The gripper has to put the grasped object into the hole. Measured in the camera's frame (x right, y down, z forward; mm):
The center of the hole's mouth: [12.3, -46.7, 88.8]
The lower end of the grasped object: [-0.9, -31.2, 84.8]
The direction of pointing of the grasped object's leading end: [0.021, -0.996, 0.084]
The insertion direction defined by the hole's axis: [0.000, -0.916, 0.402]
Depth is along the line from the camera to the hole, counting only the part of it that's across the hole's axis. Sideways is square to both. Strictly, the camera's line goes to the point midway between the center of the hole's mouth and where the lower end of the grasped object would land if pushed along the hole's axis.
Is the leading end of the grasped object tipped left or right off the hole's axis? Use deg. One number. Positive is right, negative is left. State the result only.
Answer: 3
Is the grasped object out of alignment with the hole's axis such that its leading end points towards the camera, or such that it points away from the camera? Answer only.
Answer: Towards
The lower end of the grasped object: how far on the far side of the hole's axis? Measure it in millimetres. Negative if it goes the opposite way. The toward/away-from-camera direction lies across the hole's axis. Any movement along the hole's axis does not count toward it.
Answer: 1
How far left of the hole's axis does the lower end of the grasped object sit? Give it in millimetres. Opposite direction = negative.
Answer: 13
